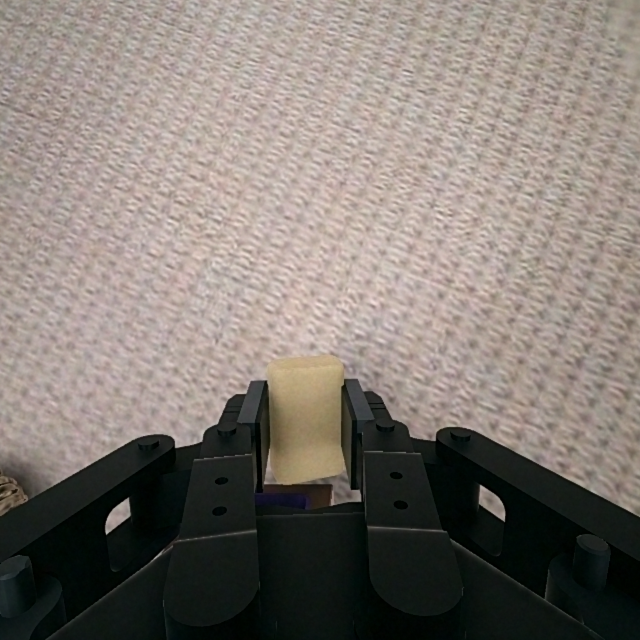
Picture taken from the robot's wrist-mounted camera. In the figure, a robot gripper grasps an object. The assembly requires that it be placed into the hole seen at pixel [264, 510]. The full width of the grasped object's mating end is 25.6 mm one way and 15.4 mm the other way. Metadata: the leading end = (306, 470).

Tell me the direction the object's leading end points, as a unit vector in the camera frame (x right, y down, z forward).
[0.00, 0.98, 0.22]

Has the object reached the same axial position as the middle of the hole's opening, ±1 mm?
no

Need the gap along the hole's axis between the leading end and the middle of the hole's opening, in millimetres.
6.2

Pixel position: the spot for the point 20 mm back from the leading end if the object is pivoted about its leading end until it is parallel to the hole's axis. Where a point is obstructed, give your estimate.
(303, 419)

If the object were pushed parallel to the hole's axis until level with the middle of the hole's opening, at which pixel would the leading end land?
(308, 486)

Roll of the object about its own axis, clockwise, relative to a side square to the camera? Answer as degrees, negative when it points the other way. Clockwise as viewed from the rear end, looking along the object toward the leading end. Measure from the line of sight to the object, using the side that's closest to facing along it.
-16

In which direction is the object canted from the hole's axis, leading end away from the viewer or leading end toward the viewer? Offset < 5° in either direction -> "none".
none

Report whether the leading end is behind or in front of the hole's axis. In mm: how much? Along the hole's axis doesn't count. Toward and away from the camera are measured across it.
10.8 mm behind

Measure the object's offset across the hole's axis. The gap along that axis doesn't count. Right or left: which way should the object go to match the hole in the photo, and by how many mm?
Left, 16.1 mm

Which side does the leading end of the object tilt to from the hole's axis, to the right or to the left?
left

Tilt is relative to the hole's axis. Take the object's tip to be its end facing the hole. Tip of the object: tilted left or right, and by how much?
Left by 3°

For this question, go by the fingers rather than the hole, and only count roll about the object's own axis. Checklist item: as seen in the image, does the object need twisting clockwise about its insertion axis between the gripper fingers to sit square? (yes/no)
Yes

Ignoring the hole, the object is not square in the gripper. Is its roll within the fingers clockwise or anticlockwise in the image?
Anticlockwise

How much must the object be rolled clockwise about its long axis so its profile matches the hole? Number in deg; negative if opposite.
23

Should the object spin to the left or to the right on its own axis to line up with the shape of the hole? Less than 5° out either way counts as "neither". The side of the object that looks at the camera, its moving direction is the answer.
left
